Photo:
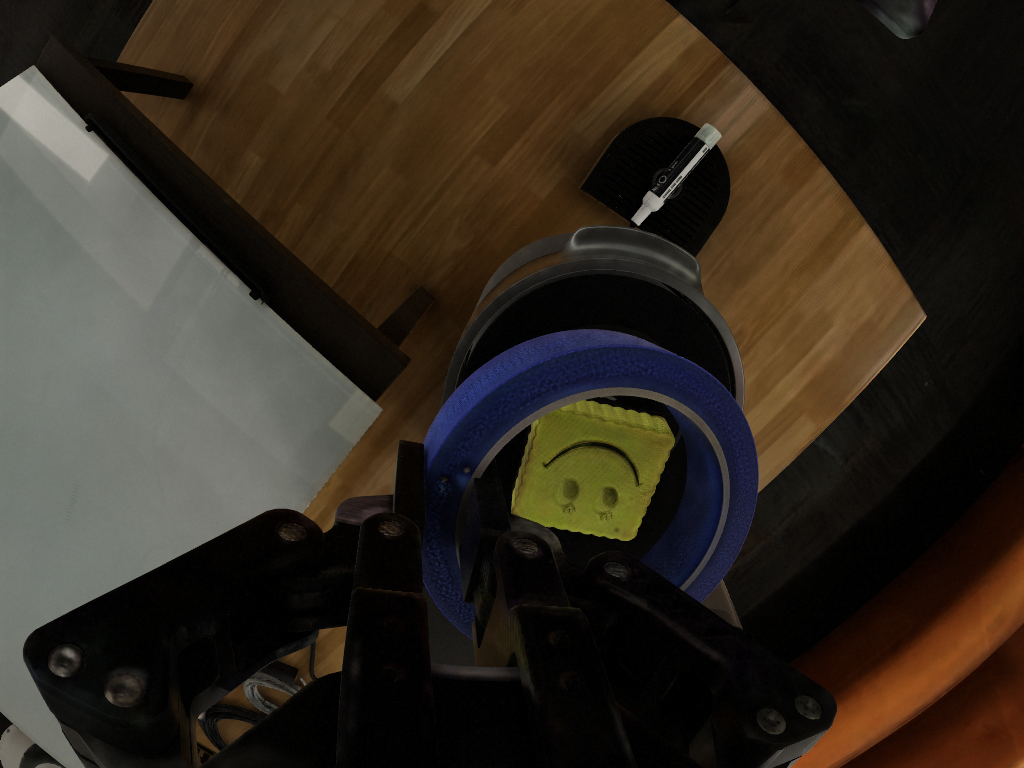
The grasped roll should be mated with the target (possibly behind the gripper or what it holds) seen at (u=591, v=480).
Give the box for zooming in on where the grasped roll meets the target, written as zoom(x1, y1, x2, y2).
zoom(190, 170, 760, 740)
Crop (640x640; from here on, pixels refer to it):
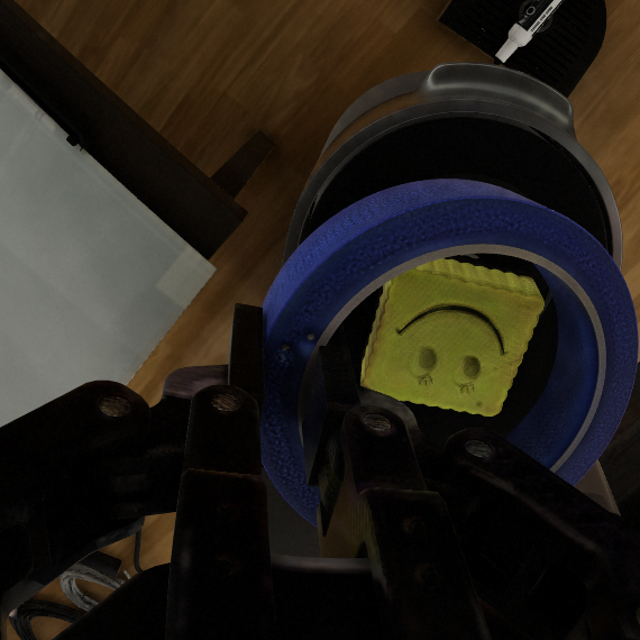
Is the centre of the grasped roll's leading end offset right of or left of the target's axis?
Left
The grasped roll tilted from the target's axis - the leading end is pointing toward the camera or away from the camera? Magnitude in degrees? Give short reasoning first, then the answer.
Leading end at [436, 360]
20 mm back along its center line: [458, 395]
If it were straight, that would be at [441, 403]
The difference has a component of 3.9 px toward the camera
At about 3.13 px/mm, that's 3.9 / 3.13 = 1.2 mm
Its tail end leans asin(1.2 / 20) = 3° that way, so its leading end points away from the camera
Answer: Away, 3°
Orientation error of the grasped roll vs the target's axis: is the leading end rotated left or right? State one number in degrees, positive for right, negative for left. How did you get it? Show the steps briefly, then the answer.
Leading end at [436, 360]
20 mm back along its center line: [458, 395]
If it were straight, that would be at [441, 403]
The difference has a component of 17.5 px right
At about 3.96 px/mm, that's 17.5 / 3.96 = 4.4 mm
Its tail end leans asin(4.4 / 20) = 13° that way, so its leading end points left
Answer: -13
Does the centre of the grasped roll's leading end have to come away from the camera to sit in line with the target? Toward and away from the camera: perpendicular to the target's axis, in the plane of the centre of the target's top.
Yes
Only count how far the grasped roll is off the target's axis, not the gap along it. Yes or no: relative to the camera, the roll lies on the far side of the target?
No
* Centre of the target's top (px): [450, 348]
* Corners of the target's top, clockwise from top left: [393, 262], [549, 297], [498, 420], [357, 393]
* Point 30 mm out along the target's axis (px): [460, 403]
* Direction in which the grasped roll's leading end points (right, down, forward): [-0.17, -0.26, 0.95]
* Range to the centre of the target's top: 19.6 cm
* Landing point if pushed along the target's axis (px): [430, 319]
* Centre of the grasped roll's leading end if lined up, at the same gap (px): [458, 391]
